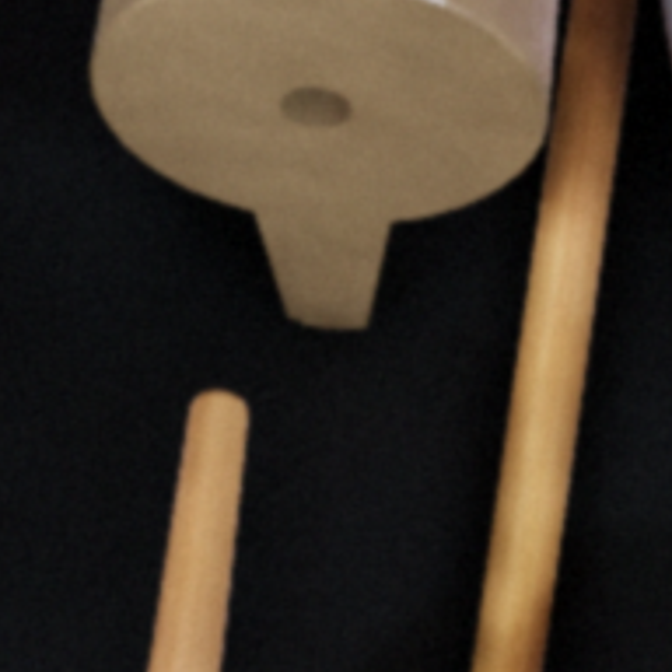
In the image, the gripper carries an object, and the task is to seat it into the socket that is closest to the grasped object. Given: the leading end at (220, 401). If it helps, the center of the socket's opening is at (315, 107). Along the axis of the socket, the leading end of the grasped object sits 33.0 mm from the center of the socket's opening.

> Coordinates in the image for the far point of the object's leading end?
(218, 417)
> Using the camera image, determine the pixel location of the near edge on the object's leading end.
(222, 385)
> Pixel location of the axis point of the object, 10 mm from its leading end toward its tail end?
(208, 490)
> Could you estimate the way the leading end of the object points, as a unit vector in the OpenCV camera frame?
[0.15, -0.79, 0.60]
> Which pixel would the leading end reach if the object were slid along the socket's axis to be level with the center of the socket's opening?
(262, 112)
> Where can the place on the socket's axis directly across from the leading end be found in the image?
(276, 399)
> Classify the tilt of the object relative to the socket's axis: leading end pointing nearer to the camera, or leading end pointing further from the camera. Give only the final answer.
further
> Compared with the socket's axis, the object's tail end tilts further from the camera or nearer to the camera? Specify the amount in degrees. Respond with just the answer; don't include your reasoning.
7° nearer
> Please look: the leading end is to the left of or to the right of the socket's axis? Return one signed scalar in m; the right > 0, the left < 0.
-0.0053
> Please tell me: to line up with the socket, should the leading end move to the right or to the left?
right
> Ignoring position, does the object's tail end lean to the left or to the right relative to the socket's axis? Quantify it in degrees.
1° right
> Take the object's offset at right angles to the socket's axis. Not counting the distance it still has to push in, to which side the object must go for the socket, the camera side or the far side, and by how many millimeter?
To the camera side, 2.3 mm.
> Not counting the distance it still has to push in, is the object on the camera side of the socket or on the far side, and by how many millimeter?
On the far side, 2.3 mm.
